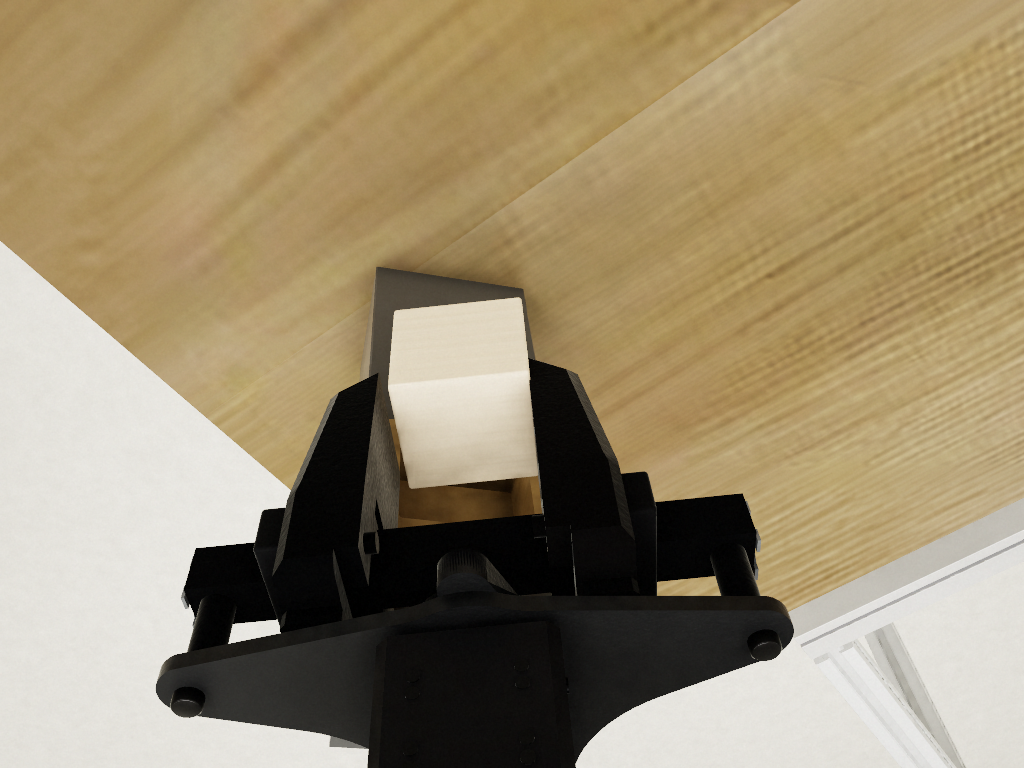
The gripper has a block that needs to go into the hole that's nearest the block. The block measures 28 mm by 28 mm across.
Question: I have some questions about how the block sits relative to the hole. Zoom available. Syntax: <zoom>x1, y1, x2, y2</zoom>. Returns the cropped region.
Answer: <zoom>360, 280, 710, 630</zoom>
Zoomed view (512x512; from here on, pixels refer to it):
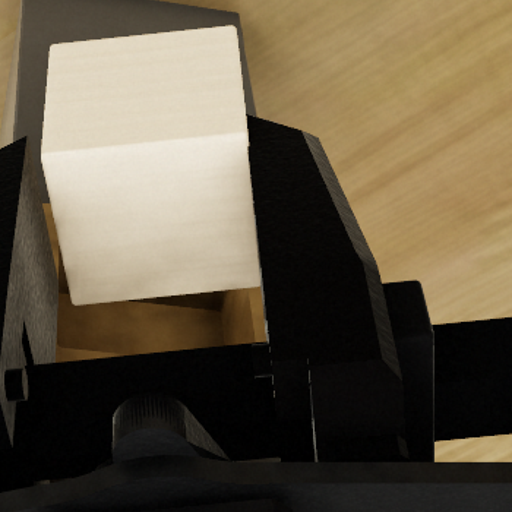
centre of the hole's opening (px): [155, 290]
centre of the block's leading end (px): [165, 235]
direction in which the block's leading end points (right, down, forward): [0.09, 0.79, 0.61]
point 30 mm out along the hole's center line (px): [191, 143]
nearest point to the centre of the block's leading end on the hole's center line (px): [177, 203]
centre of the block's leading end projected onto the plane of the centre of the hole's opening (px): [143, 324]
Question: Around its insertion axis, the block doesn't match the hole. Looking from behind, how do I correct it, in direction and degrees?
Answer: Counter-clockwise by 2°
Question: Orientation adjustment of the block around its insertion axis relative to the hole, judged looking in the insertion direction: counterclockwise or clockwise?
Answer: counterclockwise
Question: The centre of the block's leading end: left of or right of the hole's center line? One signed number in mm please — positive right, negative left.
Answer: -0.5
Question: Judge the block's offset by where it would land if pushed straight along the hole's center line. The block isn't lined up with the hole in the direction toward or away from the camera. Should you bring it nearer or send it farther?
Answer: Farther
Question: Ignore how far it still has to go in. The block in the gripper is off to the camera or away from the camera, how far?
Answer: To the camera, 8.9 mm.
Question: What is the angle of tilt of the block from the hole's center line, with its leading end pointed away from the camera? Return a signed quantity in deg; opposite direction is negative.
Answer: 5
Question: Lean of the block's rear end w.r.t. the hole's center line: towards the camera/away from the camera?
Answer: towards
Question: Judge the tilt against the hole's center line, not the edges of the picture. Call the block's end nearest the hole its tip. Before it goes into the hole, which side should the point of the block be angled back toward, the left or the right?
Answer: It should be angled back toward the left.
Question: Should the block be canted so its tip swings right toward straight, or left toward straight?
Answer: Left
